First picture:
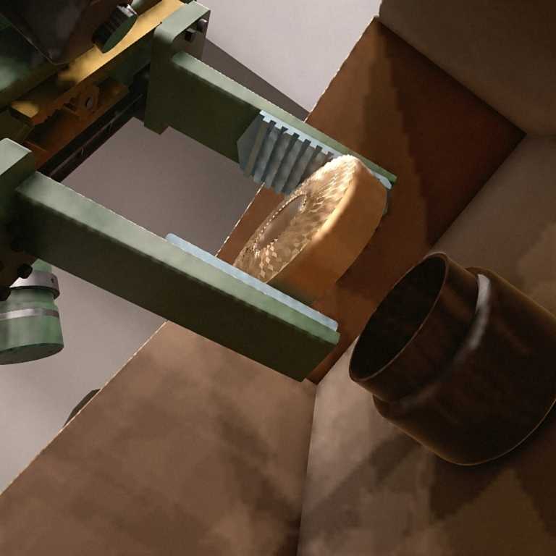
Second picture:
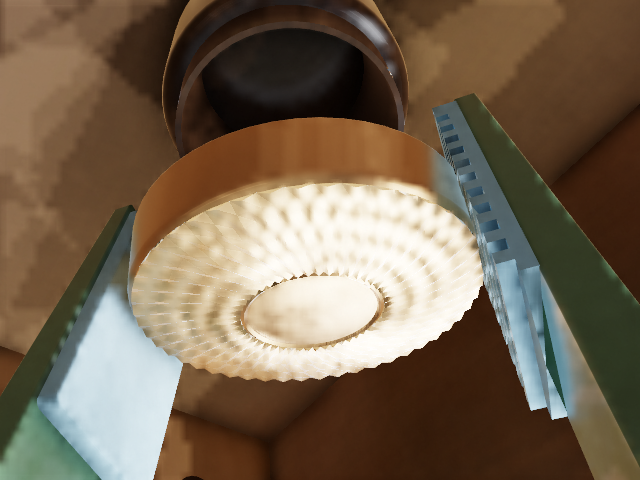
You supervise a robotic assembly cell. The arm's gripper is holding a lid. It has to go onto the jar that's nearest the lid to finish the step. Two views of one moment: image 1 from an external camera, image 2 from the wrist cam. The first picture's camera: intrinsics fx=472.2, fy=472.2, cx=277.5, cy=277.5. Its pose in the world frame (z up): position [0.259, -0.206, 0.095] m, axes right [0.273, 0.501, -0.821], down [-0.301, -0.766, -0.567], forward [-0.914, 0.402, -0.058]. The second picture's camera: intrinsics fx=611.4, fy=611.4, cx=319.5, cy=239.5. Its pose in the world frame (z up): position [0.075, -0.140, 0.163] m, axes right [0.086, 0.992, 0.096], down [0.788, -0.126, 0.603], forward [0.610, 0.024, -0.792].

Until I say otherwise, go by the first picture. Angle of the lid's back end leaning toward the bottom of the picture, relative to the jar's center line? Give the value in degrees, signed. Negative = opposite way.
-7
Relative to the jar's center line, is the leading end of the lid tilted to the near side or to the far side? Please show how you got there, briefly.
If it were straight, the lid would be seen about 85° from end-on
It's seen about 72° from end-on
Its back end leans 85 - 72 = 13° to the near side, so its leading end points to the far side
Final answer: far side
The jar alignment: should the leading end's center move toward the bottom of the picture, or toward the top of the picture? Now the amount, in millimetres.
down, 1.5 mm
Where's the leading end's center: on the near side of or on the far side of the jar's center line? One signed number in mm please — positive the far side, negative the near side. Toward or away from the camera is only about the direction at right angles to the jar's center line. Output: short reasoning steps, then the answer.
The first picture: leading end at [313, 253], jar at [395, 316]
The second picture: leading end at [304, 243], jar at [291, 136]
Let g be the gap along the axis, d the offset away from the first picture's camera, and s the offset downward in the first picture
s ≈ -1.5 mm
In the first picture it looks 29.1 mm out along the axis: 0.95 g + 0.3 d = 29.1
In the second picture it looks 17.6 mm out along the axis: 0.47 g - 0.78 d - 0.42 s = 17.6
Solving: g = 31.5 mm, d = -2.8 mm
Final answer: -2.8
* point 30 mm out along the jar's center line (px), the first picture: [313, 259]
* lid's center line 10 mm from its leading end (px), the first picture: [289, 231]
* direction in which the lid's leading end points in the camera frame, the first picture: [0.73, 0.62, 0.29]
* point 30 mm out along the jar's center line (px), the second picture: [302, 222]
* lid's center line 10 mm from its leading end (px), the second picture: [310, 293]
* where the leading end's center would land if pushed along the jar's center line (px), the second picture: [292, 151]
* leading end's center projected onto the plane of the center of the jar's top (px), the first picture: [400, 313]
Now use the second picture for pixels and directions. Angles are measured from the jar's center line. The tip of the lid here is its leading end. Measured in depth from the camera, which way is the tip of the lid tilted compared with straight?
Toward the camera
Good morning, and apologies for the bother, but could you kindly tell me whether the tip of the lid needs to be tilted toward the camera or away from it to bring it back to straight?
Away
